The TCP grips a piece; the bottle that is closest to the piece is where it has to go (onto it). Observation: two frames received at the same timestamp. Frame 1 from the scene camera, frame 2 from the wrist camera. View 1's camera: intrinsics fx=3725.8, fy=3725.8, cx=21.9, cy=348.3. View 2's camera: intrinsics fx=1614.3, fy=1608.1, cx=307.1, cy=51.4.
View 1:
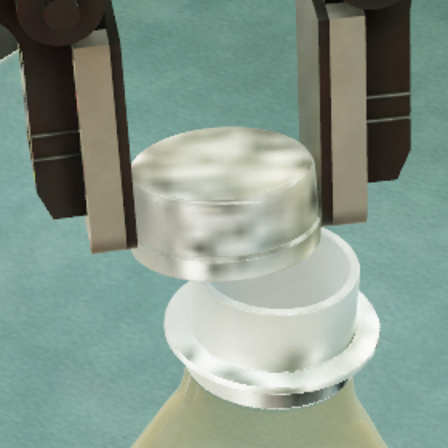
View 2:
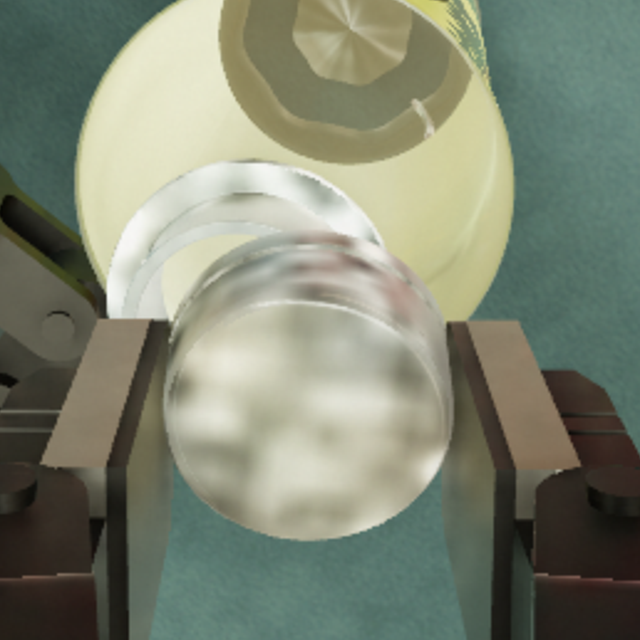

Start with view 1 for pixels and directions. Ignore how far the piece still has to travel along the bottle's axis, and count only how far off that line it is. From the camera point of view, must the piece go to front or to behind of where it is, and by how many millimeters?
To behind, 1.3 mm

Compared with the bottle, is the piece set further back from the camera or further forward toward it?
Further forward

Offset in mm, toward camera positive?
1.3 mm

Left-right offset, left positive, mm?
7.4 mm

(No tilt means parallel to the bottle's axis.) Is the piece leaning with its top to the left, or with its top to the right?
Top to the left

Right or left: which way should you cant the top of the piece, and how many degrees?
Right, 5 degrees

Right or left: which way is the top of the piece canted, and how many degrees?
Left, 5 degrees

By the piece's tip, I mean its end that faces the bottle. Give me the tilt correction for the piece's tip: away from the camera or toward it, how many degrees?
Away from the camera, 9°
